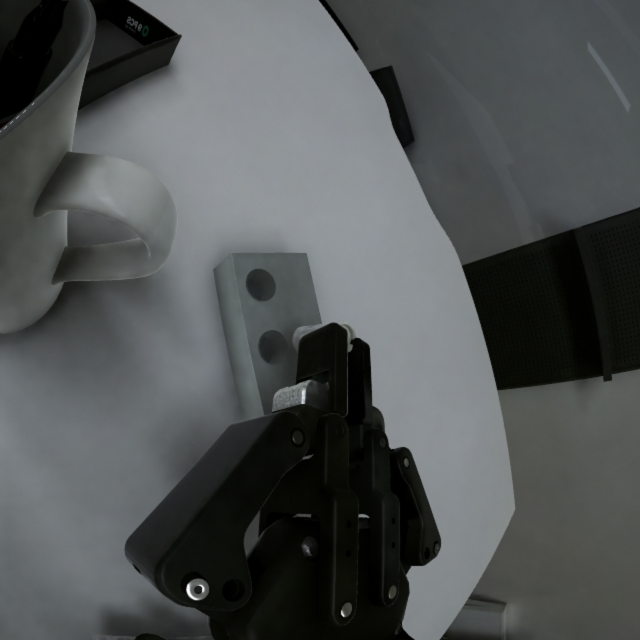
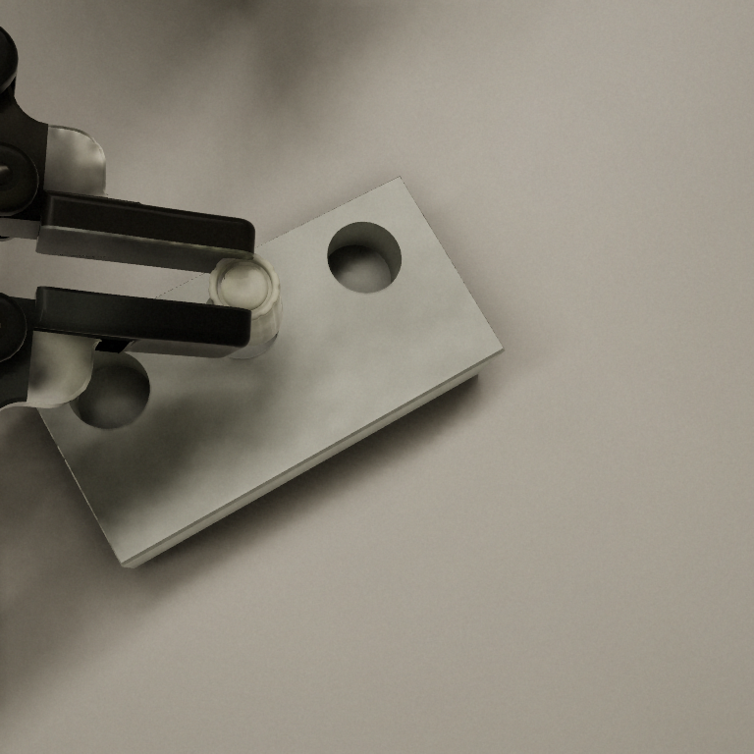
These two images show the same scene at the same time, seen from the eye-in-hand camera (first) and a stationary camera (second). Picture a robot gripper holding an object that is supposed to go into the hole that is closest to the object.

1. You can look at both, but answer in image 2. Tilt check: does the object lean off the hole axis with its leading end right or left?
Right
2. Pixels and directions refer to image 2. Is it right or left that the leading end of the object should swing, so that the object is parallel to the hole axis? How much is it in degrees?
Left, 3.2°
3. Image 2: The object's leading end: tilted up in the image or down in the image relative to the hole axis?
Up
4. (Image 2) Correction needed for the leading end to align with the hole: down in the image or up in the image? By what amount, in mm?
Up, 4 mm
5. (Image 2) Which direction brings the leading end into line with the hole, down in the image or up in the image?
Up
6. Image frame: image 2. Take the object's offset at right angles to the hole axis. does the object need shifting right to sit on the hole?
no
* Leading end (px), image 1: [303, 341]
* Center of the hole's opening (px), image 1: [273, 347]
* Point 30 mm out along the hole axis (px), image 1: [307, 338]
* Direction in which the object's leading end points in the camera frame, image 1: [-0.68, 0.11, 0.73]
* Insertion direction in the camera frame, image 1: [-0.62, 0.20, 0.76]
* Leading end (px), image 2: [250, 313]
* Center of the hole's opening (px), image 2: [241, 320]
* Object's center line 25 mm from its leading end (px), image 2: [244, 289]
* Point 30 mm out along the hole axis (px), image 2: [242, 282]
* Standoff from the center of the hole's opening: 21 mm
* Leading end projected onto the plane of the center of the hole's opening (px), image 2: [248, 337]
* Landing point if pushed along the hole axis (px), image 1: [280, 346]
